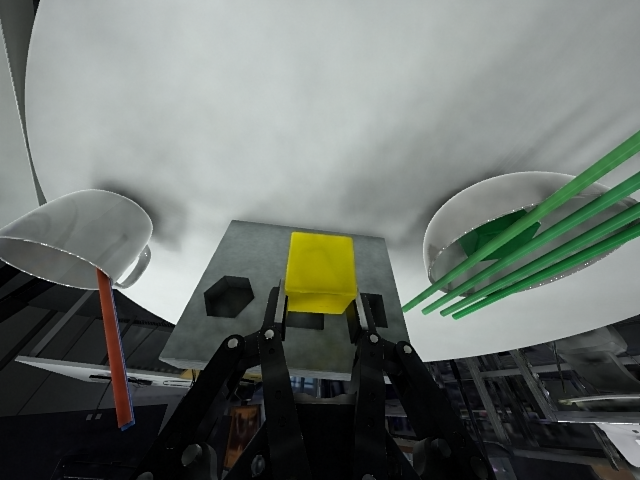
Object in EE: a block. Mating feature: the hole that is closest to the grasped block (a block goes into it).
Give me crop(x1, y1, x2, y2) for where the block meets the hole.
crop(250, 240, 370, 360)
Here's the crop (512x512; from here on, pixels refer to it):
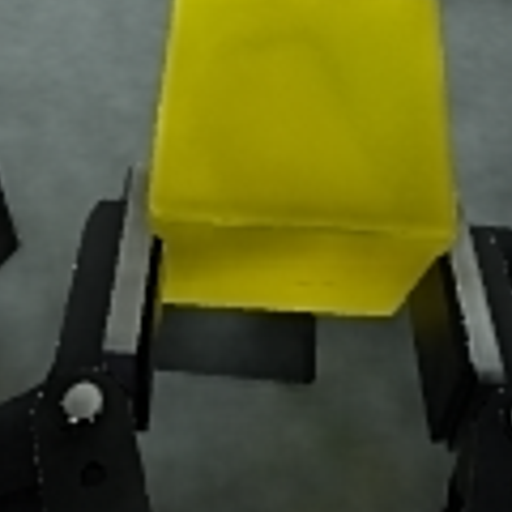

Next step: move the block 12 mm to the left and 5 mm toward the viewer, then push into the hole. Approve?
No. Swing the block's back end 7.1° away from the viewer, pivoting on its leading end. Twist it 2.1° clockwise, as seen from its back end. Then make that move, and guide it straight in.

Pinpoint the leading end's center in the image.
(277, 195)

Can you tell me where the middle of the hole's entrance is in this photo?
(214, 265)

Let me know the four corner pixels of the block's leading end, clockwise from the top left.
(177, 88), (383, 104), (391, 318), (151, 304)

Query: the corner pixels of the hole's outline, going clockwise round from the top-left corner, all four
(128, 163), (321, 183), (315, 385), (86, 364)

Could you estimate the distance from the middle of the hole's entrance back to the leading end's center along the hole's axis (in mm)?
30 mm

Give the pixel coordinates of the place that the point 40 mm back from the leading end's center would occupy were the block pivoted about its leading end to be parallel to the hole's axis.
(300, 89)

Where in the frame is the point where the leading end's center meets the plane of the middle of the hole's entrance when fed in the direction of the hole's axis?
(265, 255)
